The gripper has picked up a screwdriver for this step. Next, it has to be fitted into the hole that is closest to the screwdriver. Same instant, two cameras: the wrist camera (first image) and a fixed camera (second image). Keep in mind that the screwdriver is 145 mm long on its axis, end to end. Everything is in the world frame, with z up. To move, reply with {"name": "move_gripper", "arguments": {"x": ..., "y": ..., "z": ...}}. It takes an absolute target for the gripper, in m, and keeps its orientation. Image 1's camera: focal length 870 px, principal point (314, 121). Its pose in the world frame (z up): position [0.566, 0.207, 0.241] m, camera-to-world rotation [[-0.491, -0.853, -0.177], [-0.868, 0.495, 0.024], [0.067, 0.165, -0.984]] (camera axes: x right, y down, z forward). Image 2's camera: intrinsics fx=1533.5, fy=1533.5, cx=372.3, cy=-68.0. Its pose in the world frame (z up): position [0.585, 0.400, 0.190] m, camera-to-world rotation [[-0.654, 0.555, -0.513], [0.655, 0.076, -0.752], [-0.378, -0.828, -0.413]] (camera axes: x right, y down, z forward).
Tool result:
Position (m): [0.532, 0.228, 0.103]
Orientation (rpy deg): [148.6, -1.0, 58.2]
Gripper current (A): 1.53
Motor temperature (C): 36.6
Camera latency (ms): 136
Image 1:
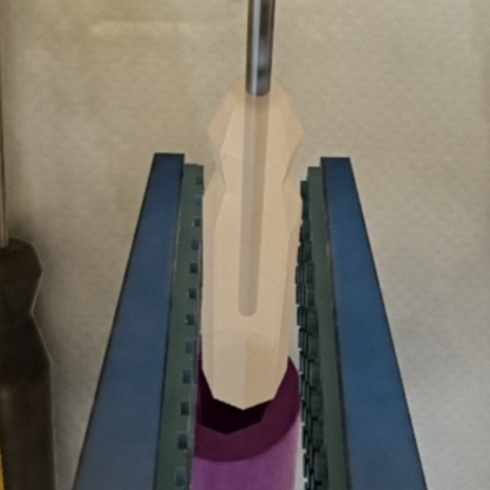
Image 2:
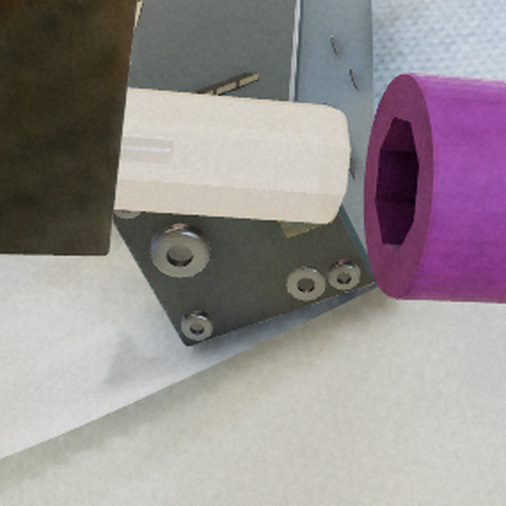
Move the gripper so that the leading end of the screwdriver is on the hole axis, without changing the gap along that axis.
{"name": "move_gripper", "arguments": {"x": 0.534, "y": 0.231, "z": 0.102}}
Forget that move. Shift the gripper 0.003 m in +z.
{"name": "move_gripper", "arguments": {"x": 0.532, "y": 0.228, "z": 0.106}}
